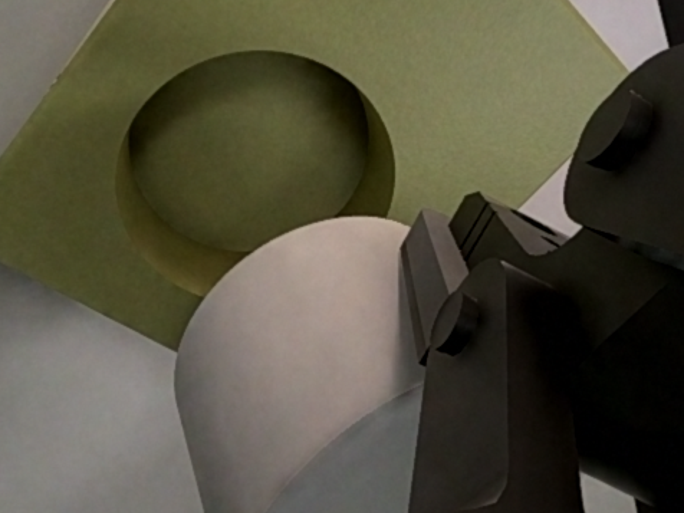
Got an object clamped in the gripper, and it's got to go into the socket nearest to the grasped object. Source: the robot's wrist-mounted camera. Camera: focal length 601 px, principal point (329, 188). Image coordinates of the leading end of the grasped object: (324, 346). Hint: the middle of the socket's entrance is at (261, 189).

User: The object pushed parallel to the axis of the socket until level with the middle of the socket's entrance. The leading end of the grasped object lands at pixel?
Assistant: (305, 276)
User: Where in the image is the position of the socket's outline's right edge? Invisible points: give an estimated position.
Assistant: (394, 157)
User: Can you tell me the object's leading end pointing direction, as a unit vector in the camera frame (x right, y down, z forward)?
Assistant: [-0.39, -0.42, 0.82]
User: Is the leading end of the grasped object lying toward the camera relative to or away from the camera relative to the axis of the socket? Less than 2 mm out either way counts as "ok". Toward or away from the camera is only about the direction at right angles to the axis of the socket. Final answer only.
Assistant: away
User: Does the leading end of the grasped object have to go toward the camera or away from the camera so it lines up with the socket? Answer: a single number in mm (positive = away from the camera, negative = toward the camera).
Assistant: -22.5
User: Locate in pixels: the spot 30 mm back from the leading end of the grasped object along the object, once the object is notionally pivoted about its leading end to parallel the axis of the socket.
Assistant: (364, 491)
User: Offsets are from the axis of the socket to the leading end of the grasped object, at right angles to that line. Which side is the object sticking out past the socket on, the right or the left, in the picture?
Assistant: right
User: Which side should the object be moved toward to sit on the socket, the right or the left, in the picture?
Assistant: left
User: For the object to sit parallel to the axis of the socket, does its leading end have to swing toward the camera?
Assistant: no
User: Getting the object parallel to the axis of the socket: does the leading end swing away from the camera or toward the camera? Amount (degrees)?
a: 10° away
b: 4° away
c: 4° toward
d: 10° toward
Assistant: b
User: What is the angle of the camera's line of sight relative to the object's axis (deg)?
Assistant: 46°
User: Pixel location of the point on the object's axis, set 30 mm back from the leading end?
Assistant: (407, 483)
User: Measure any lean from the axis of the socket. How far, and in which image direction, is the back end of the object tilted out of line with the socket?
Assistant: 12° to the right
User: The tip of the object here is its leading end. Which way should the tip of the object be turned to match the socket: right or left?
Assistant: Right
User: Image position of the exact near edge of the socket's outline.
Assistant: (227, 53)
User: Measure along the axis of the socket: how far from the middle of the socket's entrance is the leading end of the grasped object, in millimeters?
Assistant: 23.0 mm
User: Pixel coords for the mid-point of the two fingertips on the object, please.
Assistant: (381, 416)
